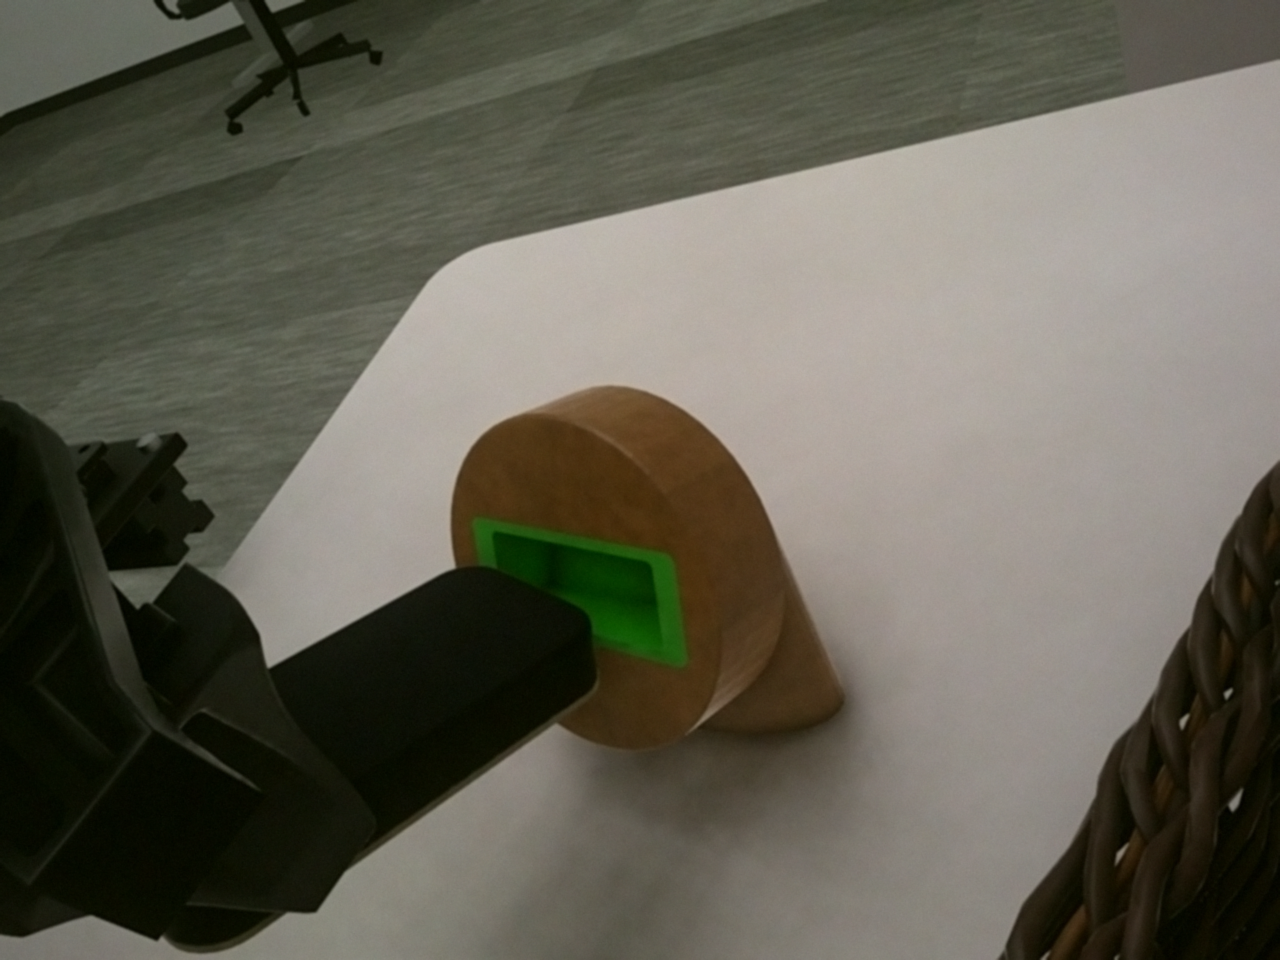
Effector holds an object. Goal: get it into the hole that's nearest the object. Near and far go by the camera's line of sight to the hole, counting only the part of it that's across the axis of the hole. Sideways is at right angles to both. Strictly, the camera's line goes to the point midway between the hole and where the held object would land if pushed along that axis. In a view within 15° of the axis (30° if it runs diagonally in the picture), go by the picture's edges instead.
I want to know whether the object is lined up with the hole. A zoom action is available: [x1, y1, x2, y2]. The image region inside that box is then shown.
[150, 370, 720, 940]
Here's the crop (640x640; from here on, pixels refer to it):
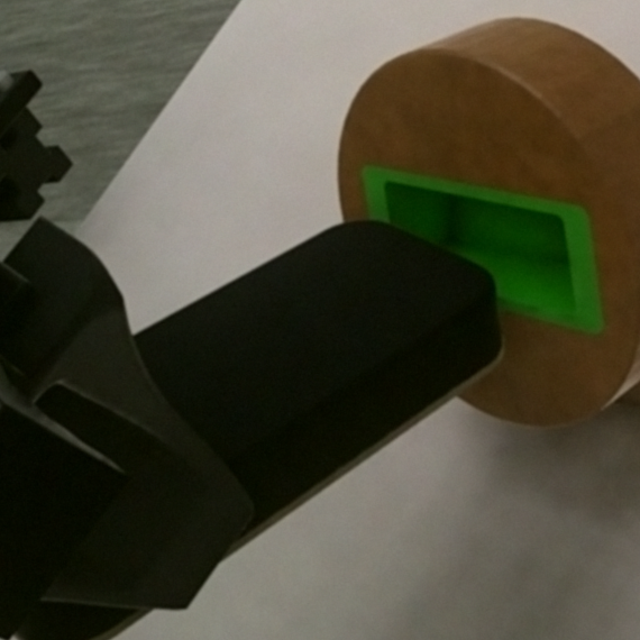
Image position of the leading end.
[441, 275]
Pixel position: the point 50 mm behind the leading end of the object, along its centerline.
[258, 388]
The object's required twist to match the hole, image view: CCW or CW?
CCW
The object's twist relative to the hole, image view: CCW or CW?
CW
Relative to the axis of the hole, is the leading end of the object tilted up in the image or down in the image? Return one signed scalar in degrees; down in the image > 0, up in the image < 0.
-1
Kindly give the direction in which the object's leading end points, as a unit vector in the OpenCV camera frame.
[0.68, -0.38, 0.63]
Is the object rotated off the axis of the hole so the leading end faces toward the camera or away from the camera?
toward
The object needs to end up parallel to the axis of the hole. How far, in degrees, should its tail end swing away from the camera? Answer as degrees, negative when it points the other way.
-6
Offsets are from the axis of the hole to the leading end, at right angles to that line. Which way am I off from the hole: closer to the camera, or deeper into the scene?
Deeper into the scene.
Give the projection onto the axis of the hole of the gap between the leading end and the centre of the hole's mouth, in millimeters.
9 mm
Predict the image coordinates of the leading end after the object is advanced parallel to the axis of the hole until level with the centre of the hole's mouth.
[467, 260]
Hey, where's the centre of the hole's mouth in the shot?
[474, 245]
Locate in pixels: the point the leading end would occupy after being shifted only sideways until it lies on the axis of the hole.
[448, 260]
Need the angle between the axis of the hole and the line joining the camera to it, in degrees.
50°
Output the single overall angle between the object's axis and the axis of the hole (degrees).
6°
